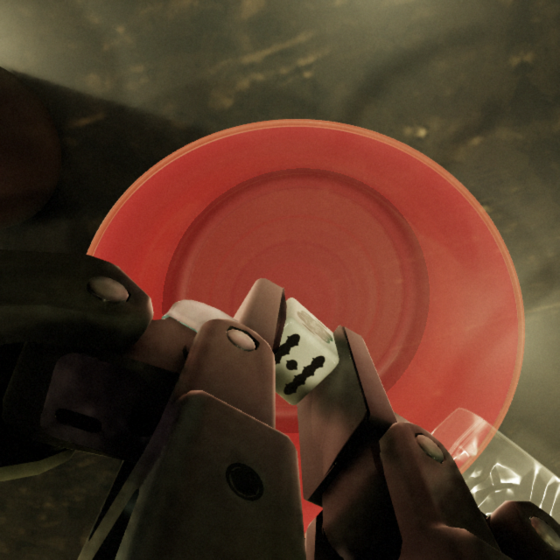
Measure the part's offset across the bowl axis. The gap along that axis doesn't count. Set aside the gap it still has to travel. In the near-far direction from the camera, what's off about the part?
It's too near the camera.

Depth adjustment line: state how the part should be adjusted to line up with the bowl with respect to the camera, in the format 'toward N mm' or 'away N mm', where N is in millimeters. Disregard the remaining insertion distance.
away 6 mm

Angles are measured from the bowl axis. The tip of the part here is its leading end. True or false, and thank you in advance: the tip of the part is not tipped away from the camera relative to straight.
True

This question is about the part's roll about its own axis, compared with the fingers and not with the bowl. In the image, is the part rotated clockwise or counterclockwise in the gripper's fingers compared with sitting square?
clockwise

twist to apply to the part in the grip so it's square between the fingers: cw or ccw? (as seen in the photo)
ccw

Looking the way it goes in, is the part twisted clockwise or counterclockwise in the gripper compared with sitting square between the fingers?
It's twisted clockwise in the gripper.
